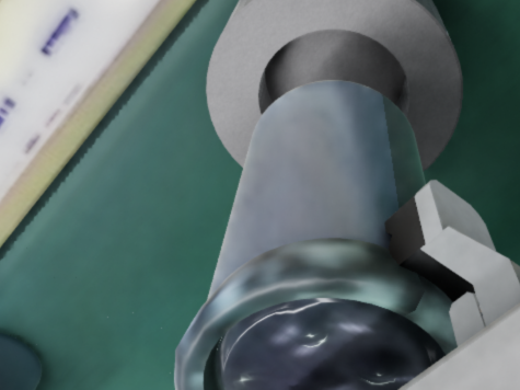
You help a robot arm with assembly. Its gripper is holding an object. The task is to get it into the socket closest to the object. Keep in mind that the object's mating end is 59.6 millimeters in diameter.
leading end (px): (333, 150)
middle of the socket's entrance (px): (333, 100)
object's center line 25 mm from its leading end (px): (332, 192)
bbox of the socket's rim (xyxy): [258, 29, 409, 163]
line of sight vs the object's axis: 32°
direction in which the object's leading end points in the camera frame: [0.03, -0.42, 0.91]
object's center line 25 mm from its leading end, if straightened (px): (332, 192)
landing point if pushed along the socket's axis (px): (334, 106)

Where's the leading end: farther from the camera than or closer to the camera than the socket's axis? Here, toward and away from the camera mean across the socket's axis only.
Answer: farther

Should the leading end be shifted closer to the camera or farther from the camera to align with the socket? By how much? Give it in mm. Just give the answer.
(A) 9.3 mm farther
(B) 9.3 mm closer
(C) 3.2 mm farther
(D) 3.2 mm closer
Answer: D

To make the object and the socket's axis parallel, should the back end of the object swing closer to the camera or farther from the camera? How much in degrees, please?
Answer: 1° farther

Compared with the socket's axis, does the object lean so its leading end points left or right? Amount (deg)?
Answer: 0°
